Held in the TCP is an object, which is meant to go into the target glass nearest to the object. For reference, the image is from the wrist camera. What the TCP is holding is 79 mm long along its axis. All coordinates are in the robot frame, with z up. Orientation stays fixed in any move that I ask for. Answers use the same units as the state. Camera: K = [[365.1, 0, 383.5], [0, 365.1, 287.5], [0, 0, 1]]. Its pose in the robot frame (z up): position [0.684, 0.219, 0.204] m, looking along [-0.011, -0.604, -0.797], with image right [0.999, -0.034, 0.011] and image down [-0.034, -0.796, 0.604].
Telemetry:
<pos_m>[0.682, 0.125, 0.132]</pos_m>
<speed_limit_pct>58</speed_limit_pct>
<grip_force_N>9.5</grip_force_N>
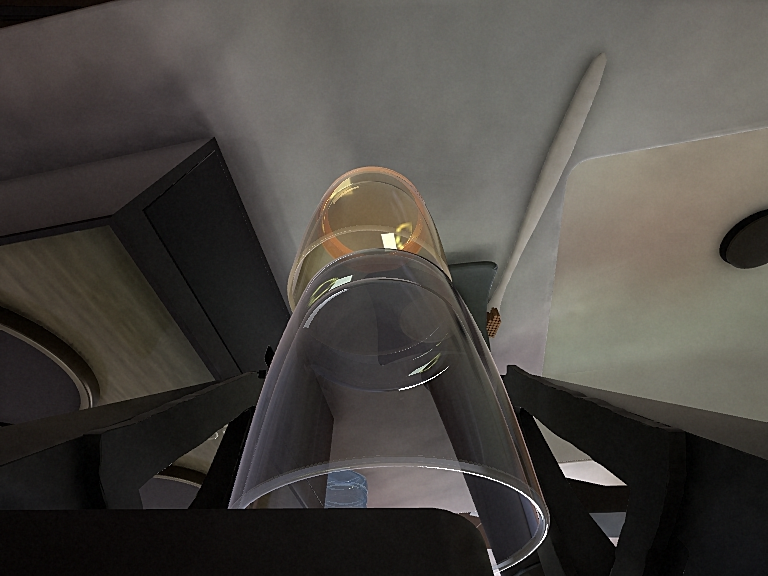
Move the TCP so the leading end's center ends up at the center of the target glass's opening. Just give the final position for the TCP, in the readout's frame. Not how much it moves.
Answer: [0.678, 0.121, 0.117]
